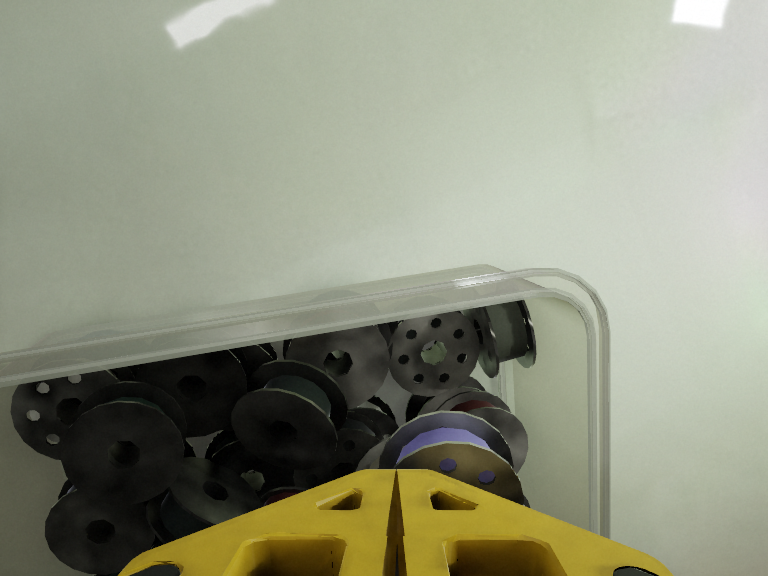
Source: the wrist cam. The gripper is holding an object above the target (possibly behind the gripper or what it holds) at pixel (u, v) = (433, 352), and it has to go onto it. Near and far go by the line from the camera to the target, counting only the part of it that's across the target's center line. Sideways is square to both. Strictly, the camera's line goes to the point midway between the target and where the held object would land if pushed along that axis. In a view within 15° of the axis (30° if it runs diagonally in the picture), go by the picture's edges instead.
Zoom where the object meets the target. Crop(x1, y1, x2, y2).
crop(210, 240, 530, 560)
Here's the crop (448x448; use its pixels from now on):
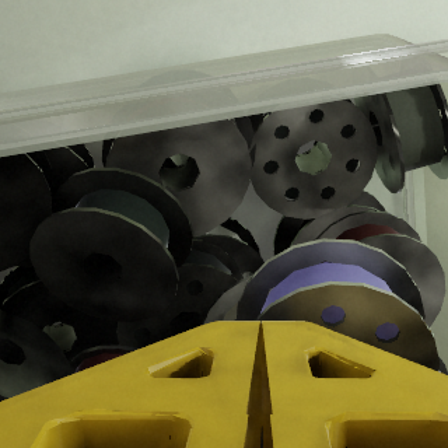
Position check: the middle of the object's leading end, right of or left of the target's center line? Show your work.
Leading end at (329, 320), target at (313, 157)
Gap along the axis ≈ 43.6 mm
Pushed straight on, it lands at (251, 169)
Its miss has a component of 58.8 px left
Scale that way ≈ 6.45 px/mm
Offset = 58.8 / 6.45 = 9.1 mm
=> left
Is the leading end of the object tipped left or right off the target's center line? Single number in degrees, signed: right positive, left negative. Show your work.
Leading end at (329, 320)
10 mm back along its center line: (338, 379)
If it were straight, that would be at (357, 373)
The difference has a component of 18.7 px left
At about 9.88 px/mm, that's 18.7 / 9.88 = 1.9 mm
Its rear end leans asin(1.9 / 10) = 11° that way, so its leading end points right
=> 11
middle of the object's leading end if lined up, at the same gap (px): (414, 303)
